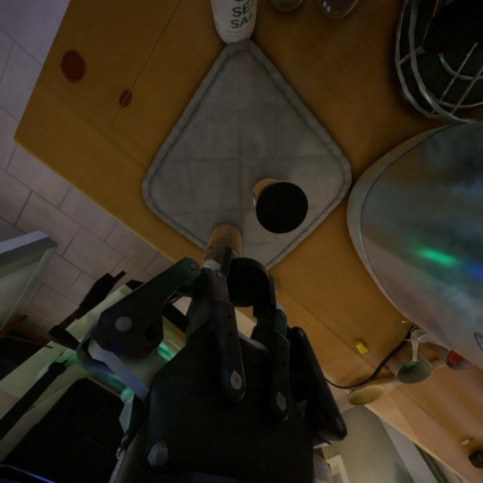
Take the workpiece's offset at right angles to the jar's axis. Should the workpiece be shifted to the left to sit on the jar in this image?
Yes
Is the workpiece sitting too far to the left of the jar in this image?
No
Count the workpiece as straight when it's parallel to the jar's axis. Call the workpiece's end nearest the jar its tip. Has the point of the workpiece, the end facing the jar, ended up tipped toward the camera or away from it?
Toward the camera
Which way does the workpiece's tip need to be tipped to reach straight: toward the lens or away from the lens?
Away from the lens, by 4°.
